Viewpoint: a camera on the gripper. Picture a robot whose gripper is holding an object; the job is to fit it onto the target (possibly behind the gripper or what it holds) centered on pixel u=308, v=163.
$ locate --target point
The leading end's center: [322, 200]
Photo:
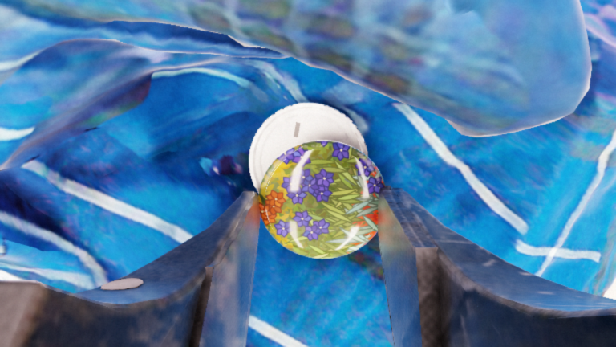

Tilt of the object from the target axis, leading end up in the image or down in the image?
up
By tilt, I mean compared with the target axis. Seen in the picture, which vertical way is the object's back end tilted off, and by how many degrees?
Down, 9°
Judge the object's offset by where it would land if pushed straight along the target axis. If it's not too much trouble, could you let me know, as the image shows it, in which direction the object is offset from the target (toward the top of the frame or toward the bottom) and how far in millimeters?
Toward the bottom of the frame, 11.9 mm
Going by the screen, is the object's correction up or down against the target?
The correction is up on the screen.
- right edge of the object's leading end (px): [386, 200]
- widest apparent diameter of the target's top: 121 px
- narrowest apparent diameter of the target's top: 117 px
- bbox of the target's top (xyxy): [248, 102, 368, 220]
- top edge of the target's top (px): [308, 102]
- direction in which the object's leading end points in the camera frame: [0.03, -0.36, 0.93]
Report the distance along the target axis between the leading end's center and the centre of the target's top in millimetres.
Unclear when looking along the axis: about 0 to 13 mm. A look from the side would help.
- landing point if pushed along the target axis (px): [322, 197]
